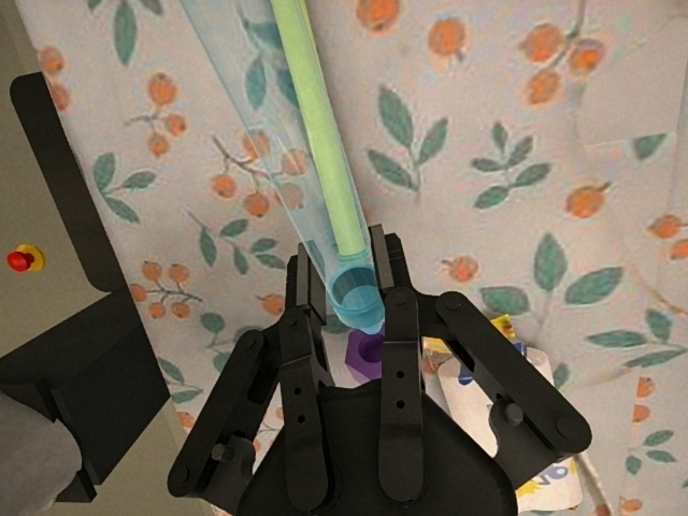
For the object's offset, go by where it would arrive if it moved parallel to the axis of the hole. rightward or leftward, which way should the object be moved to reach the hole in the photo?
leftward

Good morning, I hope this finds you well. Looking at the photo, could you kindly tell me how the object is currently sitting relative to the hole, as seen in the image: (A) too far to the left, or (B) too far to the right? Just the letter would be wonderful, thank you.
B

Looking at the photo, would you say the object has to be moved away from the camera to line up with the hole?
Yes
